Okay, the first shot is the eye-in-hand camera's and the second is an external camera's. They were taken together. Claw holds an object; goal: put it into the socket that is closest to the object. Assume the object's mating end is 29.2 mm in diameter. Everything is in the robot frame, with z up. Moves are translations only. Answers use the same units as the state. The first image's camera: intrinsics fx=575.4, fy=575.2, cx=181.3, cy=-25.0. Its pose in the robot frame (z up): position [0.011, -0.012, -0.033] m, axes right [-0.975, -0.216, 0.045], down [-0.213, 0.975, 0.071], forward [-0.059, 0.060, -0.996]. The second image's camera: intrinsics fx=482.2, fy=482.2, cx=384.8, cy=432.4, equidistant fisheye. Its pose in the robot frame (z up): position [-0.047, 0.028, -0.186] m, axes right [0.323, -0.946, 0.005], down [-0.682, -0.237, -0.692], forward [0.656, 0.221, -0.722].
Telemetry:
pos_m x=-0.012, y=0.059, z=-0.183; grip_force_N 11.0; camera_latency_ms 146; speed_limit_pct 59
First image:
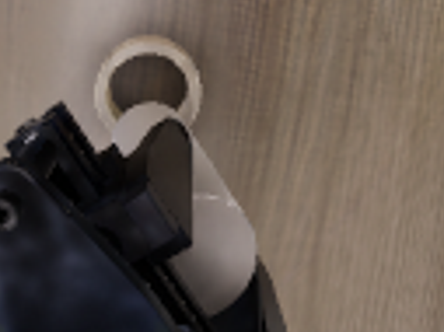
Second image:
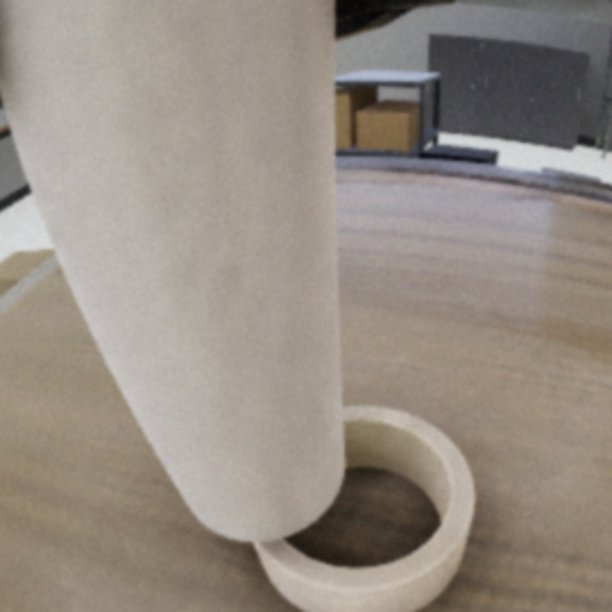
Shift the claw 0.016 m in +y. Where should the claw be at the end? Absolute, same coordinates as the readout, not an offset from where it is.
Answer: x=-0.012, y=0.075, z=-0.183
